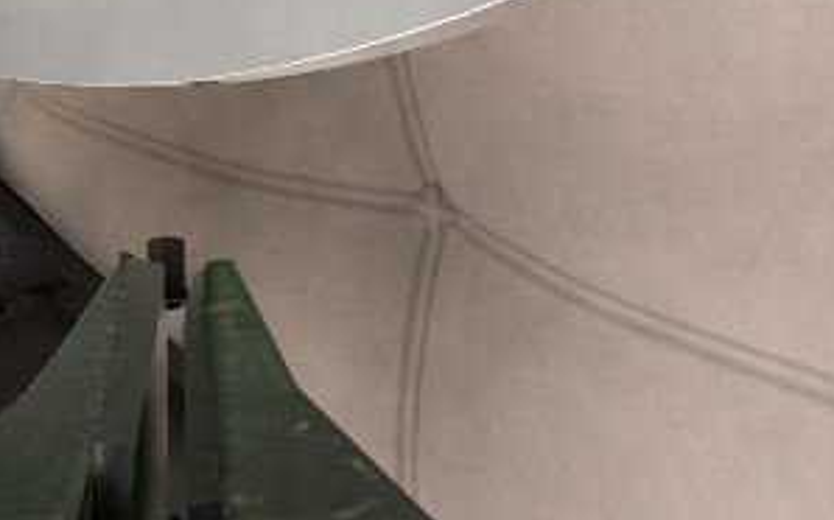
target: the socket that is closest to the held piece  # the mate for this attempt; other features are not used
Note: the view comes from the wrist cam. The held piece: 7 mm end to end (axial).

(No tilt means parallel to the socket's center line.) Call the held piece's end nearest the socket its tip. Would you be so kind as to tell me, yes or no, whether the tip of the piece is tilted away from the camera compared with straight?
Yes

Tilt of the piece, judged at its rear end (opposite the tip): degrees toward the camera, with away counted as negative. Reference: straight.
23.3°

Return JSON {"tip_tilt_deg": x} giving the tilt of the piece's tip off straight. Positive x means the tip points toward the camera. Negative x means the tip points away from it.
{"tip_tilt_deg": -23.3}

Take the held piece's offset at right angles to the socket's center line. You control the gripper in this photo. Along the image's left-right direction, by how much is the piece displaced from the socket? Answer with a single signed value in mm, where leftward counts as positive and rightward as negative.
+5 mm

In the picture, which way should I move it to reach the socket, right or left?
right
